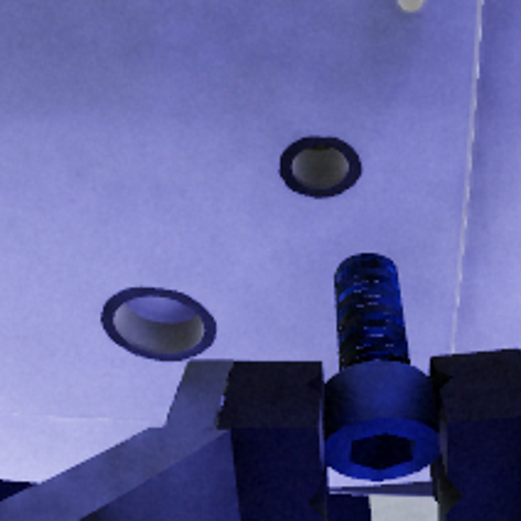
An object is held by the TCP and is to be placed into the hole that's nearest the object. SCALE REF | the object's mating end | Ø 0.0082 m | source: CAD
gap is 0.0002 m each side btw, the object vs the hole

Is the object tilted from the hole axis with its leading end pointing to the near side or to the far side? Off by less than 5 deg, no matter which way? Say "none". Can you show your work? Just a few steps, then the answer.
Leading end at [365, 272]
20 mm back along its center line: [375, 394]
If it were straight, that would be at [378, 398]
The difference has a component of 4.0 px to the near side
At about 4.92 px/mm, that's 4.0 / 4.92 = 0.8 mm
Its tail end leans asin(0.8 / 20) = 2° that way, so its leading end points to the far side
Answer: none
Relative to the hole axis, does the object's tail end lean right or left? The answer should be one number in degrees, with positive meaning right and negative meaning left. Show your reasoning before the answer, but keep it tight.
Leading end at [365, 272]
20 mm back along its center line: [375, 394]
If it were straight, that would be at [378, 398]
The difference has a component of 2.5 px left
At about 8.96 px/mm, that's 2.5 / 8.96 = 0.3 mm
Its tail end leans asin(0.3 / 20) = 1° that way, so its leading end points right
Answer: -1
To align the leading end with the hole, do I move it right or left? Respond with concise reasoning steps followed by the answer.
Leading end at [365, 272], hole at [320, 168]
Gap along the axis ≈ 26.3 mm
Pushed straight in, it lands at [353, 148]
Its miss has a component of 34.7 px right
Scale that way ≈ 6.46 px/mm
Offset = 34.7 / 6.46 = 5.4 mm
Answer: Left
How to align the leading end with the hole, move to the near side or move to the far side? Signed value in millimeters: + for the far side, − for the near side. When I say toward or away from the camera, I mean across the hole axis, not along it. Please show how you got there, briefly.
Leading end at [365, 272], hole at [320, 168]
Gap along the axis ≈ 26.3 mm
Pushed straight in, it lands at [353, 148]
Its miss has a component of 16.9 px to the near side
Scale that way ≈ 5.0 px/mm
Offset = 16.9 / 5.0 = 3.4 mm
Answer: 3.4
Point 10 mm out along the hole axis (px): [322, 210]
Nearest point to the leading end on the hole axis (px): [325, 292]
